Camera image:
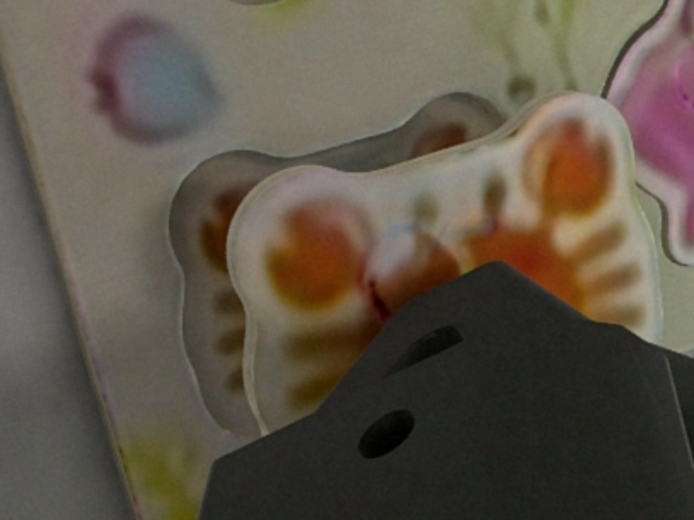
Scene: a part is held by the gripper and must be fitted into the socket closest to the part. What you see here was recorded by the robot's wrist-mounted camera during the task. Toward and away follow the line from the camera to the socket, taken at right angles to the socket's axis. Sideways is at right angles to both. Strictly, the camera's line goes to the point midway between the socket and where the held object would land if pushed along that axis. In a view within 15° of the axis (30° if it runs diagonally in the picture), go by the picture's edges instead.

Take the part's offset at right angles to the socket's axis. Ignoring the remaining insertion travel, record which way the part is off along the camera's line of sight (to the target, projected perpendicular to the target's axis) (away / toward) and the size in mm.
Toward, 4.4 mm
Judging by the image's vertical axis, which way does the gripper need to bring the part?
Down
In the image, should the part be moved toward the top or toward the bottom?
Bottom
